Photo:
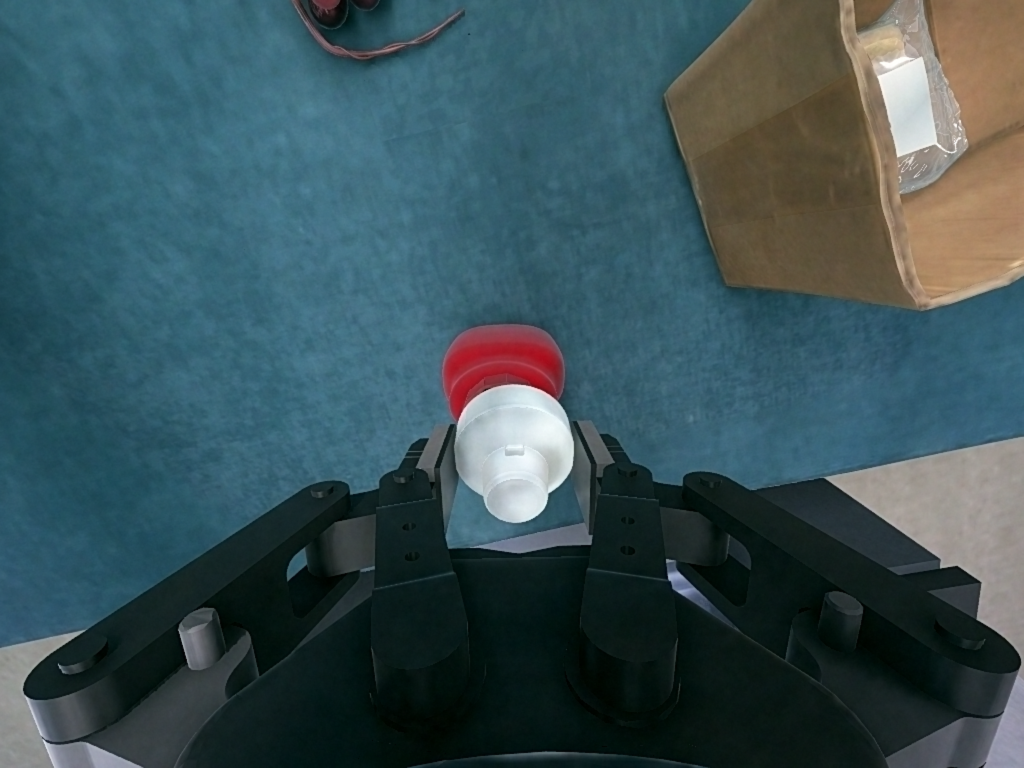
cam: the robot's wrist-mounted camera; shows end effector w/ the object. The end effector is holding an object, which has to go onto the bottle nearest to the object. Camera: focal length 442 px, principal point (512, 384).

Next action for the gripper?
Swing the object's rear end 12.3° to the near side, pivoting on its leading end. Shift the object 0.38 cm left and 0.31 cm to the far side. Then push it straight on.
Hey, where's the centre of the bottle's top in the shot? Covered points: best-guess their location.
(503, 423)
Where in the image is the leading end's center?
(513, 432)
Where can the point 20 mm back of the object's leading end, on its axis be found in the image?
(514, 467)
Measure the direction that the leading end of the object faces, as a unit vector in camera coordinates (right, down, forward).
[-0.02, -0.48, 0.88]
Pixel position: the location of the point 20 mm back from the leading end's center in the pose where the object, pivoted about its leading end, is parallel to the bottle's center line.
(514, 456)
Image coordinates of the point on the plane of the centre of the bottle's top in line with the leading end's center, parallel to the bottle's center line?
(512, 416)
